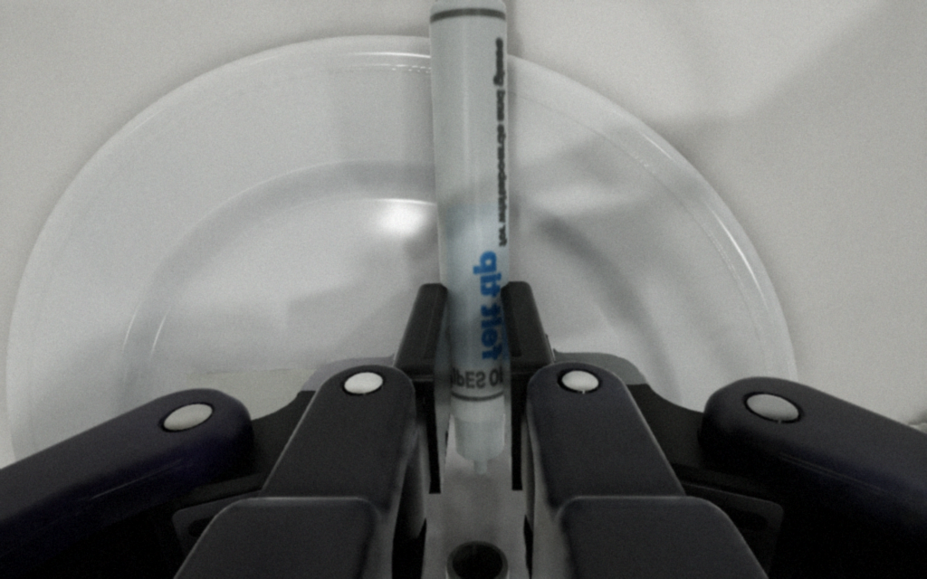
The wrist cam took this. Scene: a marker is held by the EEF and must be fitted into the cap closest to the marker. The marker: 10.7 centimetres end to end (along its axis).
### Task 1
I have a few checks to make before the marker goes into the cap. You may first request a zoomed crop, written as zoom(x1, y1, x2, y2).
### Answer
zoom(280, 169, 690, 579)
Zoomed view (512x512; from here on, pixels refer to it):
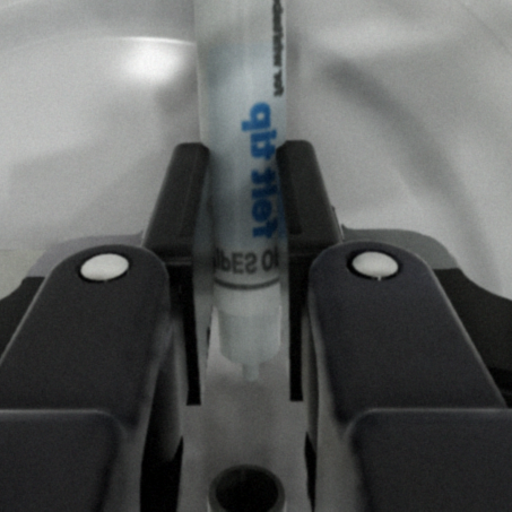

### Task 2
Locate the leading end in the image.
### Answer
(250, 379)

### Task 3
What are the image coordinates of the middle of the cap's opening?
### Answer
(246, 491)

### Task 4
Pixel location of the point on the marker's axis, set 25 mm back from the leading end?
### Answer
(246, 262)

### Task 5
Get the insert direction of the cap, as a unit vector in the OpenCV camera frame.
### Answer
[0.01, 0.98, 0.20]

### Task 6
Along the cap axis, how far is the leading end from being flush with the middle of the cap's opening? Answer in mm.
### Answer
21.5 mm

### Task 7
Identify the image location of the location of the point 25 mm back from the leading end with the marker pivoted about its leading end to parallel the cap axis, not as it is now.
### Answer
(250, 255)

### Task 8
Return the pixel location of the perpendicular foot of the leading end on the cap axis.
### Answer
(246, 390)

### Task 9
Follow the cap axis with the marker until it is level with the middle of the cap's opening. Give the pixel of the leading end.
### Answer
(250, 478)

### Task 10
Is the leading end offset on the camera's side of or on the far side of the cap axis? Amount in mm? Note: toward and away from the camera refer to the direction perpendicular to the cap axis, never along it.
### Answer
3.4 mm to the far side

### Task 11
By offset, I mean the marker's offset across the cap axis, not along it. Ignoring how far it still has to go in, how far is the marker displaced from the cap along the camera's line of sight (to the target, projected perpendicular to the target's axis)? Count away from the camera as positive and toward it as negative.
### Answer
+3.4 mm

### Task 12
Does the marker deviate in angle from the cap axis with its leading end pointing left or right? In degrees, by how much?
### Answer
1° right

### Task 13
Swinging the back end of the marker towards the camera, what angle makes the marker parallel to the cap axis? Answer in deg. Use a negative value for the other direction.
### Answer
-7

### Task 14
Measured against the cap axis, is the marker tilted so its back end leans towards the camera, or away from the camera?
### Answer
towards

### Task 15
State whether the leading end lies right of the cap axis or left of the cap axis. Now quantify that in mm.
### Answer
0.7 mm right

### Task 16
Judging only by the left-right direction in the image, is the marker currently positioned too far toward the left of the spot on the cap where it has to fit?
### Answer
No
